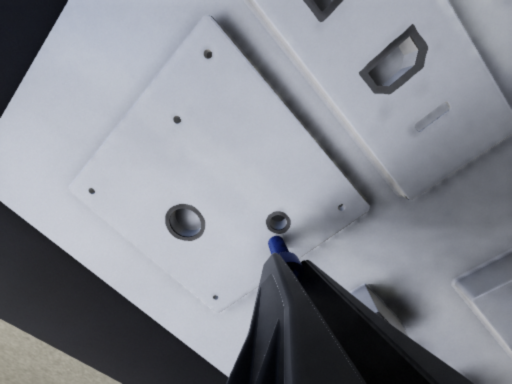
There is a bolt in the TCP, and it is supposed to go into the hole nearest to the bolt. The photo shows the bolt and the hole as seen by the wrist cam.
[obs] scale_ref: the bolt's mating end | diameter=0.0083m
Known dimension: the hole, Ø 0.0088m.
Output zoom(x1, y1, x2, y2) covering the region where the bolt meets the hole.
zoom(230, 190, 330, 290)
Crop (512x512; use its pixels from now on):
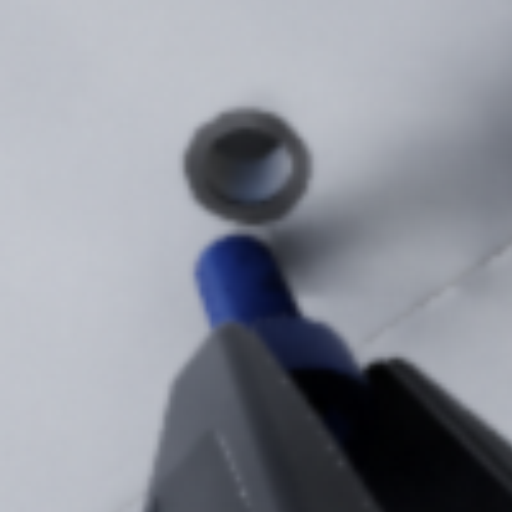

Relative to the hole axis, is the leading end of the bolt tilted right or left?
left

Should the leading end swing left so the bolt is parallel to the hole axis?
no

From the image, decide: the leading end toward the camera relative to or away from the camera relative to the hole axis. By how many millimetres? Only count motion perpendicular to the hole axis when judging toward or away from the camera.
away, 10 mm

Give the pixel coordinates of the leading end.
[233, 267]

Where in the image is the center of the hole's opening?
[246, 168]

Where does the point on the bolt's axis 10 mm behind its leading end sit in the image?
[254, 318]

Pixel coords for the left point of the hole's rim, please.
[202, 168]

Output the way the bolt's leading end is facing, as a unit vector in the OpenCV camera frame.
[-0.12, -0.27, 0.96]

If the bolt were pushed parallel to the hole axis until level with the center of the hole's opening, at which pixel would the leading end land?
[233, 258]

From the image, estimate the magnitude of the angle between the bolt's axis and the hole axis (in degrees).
12°
